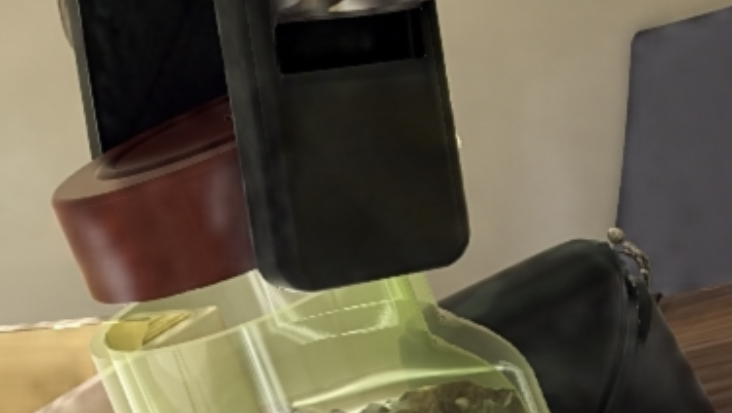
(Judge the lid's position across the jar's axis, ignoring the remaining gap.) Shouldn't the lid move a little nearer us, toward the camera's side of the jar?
Yes
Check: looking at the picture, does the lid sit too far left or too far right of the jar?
Too far right
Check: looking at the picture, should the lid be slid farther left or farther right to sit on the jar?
Farther left
